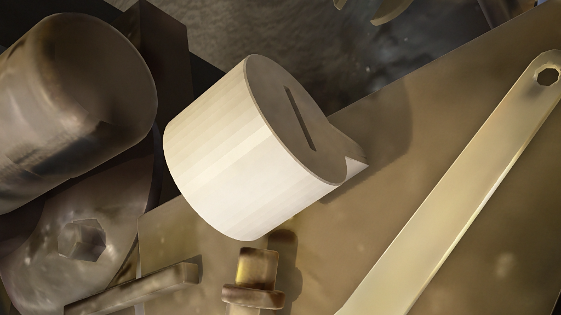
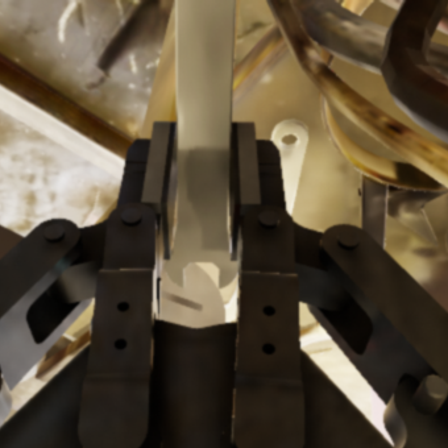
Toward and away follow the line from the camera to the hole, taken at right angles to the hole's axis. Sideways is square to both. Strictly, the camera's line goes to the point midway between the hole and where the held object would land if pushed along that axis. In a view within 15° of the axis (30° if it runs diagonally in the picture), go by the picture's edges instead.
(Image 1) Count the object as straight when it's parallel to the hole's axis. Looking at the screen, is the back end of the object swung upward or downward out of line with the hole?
upward

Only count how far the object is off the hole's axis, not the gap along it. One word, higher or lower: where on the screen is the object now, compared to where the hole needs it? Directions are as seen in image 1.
higher

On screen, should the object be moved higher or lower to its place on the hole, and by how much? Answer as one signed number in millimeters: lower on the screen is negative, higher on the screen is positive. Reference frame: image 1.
-14.6 mm

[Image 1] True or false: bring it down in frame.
True

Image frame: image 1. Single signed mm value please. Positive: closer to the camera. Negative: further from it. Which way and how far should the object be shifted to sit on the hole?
-12.2

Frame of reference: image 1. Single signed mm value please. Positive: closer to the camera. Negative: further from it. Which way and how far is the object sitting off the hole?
12.2

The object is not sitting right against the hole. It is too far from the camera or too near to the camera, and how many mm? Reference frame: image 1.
Too near to the camera, by 12.2 mm.

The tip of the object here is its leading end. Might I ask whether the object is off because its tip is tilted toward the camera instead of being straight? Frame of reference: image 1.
Yes

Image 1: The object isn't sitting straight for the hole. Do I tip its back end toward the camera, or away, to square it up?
Toward

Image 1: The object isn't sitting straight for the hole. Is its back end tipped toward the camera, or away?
Away
